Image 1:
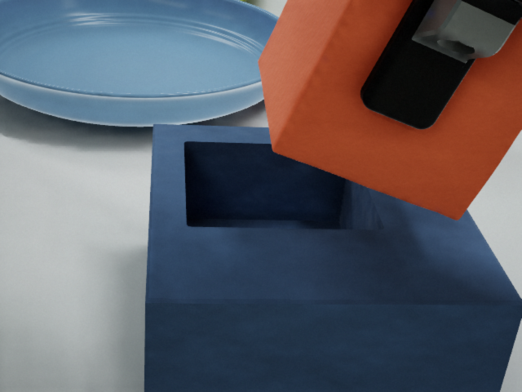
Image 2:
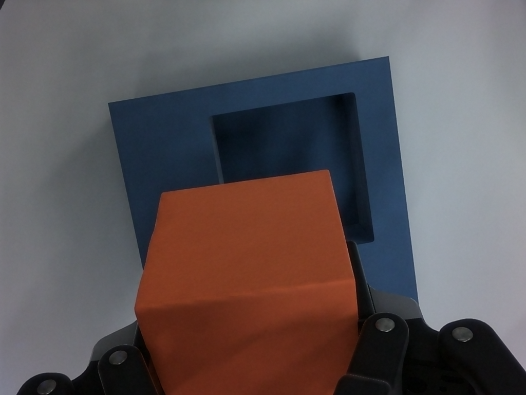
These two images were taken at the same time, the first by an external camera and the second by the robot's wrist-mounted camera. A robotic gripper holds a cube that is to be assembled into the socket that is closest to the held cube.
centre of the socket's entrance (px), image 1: (276,182)
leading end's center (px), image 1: (351,138)
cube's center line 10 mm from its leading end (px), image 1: (367,112)
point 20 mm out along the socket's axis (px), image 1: (282,129)
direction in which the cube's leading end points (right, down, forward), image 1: [-0.43, 0.77, 0.47]
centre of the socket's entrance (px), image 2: (293,180)
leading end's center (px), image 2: (257,250)
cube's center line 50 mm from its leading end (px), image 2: (260,348)
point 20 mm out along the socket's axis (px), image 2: (297,188)
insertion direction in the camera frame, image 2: [-0.04, -0.19, 0.98]
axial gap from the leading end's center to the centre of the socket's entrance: 2.7 cm
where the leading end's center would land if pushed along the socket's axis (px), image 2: (255,232)
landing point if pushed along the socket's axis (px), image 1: (340,211)
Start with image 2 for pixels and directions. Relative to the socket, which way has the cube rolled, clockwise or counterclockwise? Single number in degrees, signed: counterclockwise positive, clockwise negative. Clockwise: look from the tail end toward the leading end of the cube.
-0.3
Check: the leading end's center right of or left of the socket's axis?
left
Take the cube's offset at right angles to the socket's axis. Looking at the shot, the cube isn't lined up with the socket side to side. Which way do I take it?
Right
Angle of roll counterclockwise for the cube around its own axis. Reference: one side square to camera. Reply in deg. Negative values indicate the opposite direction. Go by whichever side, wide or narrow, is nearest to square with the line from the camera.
7.2
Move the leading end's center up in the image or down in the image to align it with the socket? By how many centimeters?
up, 2.2 cm
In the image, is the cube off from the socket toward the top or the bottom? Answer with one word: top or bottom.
bottom
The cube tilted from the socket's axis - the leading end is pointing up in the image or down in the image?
up
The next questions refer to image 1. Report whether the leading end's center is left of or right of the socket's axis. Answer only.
right
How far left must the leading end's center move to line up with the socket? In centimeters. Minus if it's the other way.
2.3
